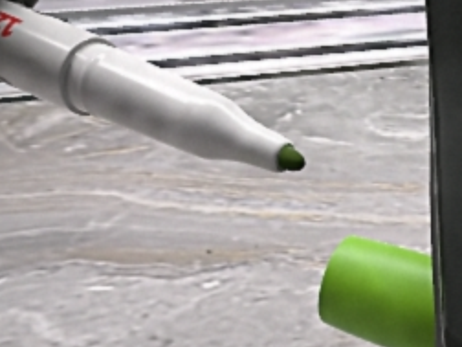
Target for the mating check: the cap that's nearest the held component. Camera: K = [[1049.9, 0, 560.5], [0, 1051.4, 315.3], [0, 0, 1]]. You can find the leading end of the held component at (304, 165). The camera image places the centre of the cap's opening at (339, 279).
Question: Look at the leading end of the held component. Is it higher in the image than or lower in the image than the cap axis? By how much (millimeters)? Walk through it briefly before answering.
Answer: Leading end at (304, 165), cap at (339, 279)
Gap along the axis ≈ 6.6 mm
Pushed straight in, it lands at (356, 181)
Its miss has a component of 98.3 px toward the top of the picture
Scale that way ≈ 8.65 px/mm
Offset = 98.3 / 8.65 = 11.4 mm
So: 11.4 mm higher

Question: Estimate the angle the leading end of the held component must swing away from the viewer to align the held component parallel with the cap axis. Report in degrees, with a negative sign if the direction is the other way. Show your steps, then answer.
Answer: Leading end at (304, 165)
30 mm back along its center line: (107, 83)
If it were straight, that would be at (74, 93)
The difference has a component of 24.7 px away from the viewer
At about 5.22 px/mm, that's 24.7 / 5.22 = 4.7 mm
Its back end leans asin(4.7 / 30) = 9° that way, so its leading end points toward the viewer
So: 9

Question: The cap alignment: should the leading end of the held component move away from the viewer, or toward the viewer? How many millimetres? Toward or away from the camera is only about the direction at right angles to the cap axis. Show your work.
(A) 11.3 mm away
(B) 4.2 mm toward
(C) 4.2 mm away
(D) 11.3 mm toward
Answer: Leading end at (304, 165), cap at (339, 279)
Gap along the axis ≈ 6.6 mm
Pushed straight in, it lands at (356, 181)
Its miss has a component of 12.9 px toward the viewer
Scale that way ≈ 3.08 px/mm
Offset = 12.9 / 3.08 = 4.2 mm
So: C

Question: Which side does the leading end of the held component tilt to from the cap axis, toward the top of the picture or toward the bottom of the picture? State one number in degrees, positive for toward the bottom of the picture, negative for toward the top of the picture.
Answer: 5

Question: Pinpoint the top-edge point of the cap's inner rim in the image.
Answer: (351, 240)

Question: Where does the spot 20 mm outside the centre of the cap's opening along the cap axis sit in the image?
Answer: (188, 230)

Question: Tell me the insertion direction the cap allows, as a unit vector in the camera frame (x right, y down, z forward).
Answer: [0.94, 0.30, -0.14]

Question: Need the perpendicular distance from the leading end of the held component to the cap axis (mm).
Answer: 12.1
